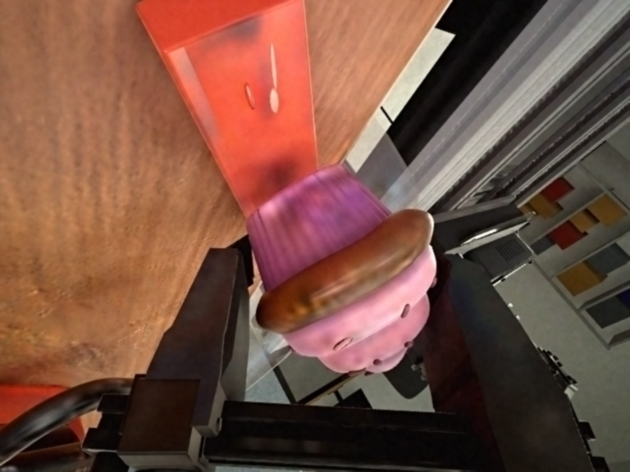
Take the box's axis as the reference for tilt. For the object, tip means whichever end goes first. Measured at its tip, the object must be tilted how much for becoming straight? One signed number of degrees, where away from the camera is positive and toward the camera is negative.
+21°

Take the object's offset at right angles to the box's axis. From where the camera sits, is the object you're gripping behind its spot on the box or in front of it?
In front

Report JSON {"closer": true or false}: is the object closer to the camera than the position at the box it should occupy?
{"closer": true}
